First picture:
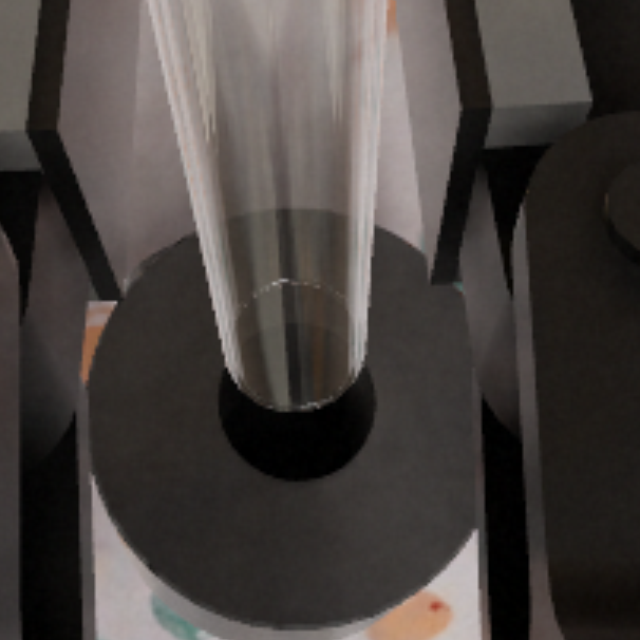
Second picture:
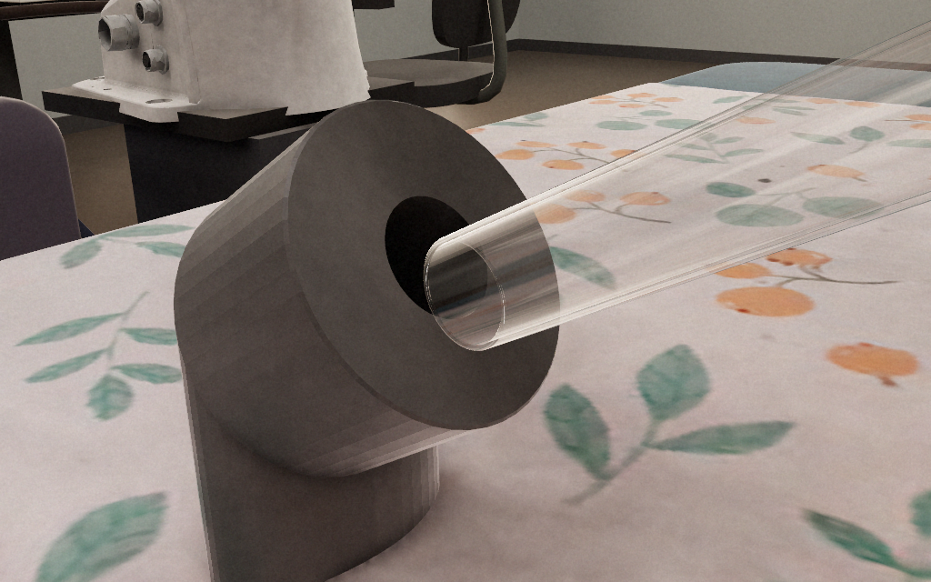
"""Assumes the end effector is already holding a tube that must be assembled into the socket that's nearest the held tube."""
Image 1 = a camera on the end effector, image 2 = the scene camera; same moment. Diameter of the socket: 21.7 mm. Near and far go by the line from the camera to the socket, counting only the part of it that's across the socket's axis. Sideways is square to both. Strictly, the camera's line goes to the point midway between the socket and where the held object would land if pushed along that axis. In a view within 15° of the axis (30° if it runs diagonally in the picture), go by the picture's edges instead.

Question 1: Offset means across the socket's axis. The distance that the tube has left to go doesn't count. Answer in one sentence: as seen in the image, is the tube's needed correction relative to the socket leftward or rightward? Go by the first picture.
Its needed correction is rightward.

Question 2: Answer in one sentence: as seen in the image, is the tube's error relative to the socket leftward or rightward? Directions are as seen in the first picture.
Its error is leftward.

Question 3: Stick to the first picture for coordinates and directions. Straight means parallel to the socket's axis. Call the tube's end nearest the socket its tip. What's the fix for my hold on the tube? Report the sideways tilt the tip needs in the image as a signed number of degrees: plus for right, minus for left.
-6°

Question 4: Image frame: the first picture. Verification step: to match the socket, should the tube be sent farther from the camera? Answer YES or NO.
NO

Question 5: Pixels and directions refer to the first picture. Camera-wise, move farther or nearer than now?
Nearer

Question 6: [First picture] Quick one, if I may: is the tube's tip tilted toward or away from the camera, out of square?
Toward

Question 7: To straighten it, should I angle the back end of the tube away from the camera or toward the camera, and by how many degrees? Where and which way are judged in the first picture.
Toward the camera, 3 degrees

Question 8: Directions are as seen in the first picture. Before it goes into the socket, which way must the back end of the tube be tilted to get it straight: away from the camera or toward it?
The back end must be tilted 3° toward the camera.
